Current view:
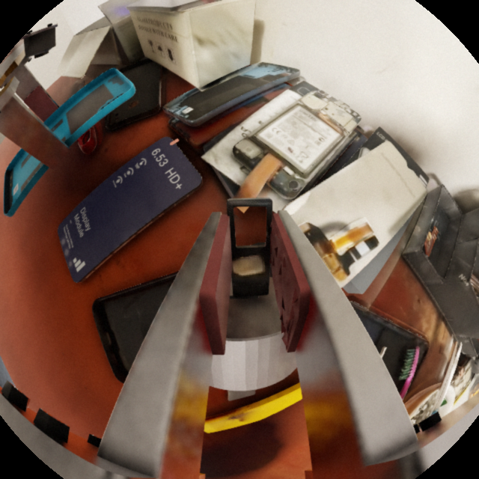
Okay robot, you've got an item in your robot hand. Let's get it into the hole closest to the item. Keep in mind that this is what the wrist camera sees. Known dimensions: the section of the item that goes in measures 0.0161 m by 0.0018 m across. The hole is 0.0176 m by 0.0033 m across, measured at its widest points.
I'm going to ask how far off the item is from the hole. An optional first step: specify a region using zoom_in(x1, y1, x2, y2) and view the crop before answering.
zoom_in(160, 180, 330, 350)
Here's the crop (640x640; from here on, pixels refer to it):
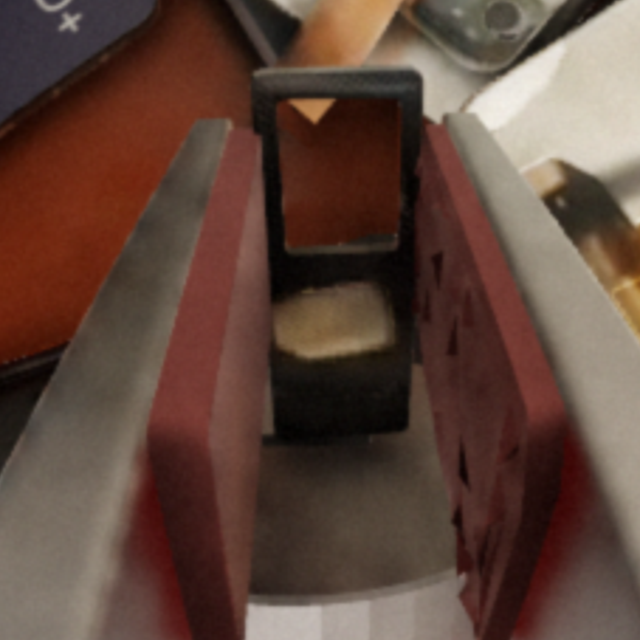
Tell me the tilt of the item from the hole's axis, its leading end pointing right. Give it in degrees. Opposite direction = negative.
1
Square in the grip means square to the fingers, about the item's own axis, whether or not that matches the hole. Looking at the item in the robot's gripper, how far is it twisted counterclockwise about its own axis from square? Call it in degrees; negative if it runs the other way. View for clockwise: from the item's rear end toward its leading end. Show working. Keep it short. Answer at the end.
Across its leading end, its midline runs from [274, 436] to [407, 430]
Square in the fingers, that would run from [274, 435] to [407, 431]
So it's rolled about 1° counterclockwise
Answer: 1
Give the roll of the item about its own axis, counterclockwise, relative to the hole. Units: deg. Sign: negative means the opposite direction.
-1
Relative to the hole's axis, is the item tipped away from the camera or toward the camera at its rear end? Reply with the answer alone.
Toward
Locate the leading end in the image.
[341, 434]
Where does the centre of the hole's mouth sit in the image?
[298, 440]
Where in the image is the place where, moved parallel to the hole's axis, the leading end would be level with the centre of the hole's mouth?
[341, 442]
